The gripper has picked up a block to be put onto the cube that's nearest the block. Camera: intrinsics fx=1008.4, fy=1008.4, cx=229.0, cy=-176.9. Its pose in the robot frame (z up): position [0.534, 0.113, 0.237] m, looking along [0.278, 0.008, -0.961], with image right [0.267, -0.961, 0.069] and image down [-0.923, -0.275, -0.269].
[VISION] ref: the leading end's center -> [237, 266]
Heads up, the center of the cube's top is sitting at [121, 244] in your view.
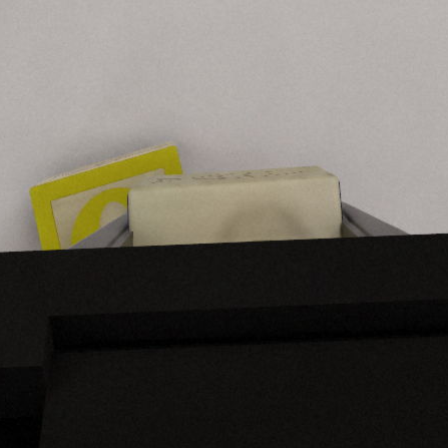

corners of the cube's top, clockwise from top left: [27, 187], [176, 144], [216, 301], [62, 349]
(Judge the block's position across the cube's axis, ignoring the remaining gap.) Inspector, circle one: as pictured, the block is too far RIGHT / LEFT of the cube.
Right
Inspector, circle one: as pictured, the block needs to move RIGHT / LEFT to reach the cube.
Left
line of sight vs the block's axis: 8 deg
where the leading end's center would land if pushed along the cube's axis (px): [224, 239]
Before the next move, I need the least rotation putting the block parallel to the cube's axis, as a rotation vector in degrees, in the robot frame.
[4, 1, 0]
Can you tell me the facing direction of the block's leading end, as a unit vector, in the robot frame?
[0.01, -0.07, -1.00]
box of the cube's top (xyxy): [27, 144, 216, 349]
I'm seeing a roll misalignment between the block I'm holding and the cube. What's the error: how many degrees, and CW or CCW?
12° CW
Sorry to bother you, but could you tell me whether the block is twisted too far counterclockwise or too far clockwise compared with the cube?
Clockwise
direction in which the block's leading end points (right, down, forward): [0.00, 0.28, 0.96]
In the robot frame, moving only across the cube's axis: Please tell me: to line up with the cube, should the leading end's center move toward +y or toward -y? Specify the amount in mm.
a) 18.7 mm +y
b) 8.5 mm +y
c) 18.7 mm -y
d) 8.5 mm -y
a
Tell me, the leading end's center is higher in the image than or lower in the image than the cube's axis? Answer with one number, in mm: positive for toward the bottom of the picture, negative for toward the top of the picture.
-0.6
